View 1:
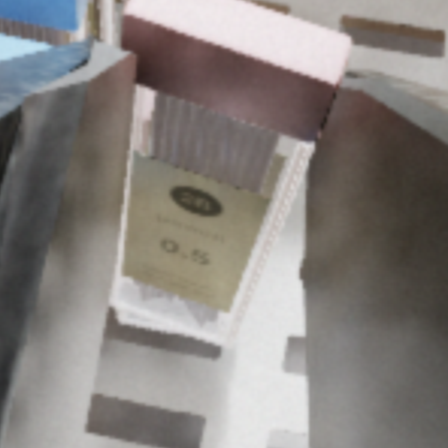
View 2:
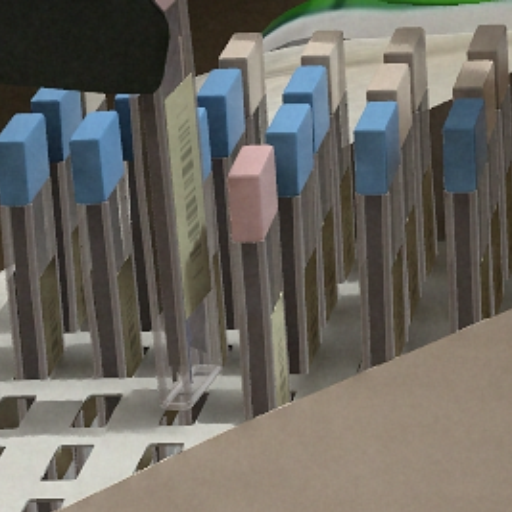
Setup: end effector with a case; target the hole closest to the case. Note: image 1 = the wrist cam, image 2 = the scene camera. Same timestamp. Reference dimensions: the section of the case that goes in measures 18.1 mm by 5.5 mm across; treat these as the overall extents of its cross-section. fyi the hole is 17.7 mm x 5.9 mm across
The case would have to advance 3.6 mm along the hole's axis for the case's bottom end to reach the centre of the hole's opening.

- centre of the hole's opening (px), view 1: (160, 329)
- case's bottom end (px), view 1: (174, 311)
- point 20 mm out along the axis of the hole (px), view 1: (161, 278)
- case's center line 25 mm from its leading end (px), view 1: (189, 245)
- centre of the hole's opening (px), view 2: (184, 409)
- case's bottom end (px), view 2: (192, 390)
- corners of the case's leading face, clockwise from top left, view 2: (192, 369), (225, 370), (192, 411), (159, 410)
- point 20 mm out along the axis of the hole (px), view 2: (175, 287)
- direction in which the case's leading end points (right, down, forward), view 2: [0.10, 0.94, 0.34]
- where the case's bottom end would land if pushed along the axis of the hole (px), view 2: (194, 411)
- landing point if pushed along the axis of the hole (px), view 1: (173, 319)

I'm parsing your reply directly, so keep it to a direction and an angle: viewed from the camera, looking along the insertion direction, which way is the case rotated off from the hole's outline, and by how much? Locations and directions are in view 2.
clockwise 8°

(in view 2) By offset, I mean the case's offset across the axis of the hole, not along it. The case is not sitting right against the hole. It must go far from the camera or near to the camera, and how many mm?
Far from the camera, by 1.8 mm.

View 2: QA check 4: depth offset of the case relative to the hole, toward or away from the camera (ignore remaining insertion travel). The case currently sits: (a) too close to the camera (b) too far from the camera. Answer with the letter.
a

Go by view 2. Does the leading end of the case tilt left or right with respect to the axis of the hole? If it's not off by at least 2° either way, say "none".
none

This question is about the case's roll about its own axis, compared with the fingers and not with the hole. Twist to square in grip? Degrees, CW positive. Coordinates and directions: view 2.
-15°

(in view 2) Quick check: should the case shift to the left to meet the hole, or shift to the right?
It should shift to the left.

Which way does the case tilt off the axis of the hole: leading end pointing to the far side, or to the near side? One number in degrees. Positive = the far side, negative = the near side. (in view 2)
3

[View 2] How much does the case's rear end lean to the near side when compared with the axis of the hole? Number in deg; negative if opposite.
3

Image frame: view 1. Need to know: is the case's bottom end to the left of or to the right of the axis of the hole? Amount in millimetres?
1.8 mm right

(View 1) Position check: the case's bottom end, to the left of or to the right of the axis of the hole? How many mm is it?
1.8 mm right
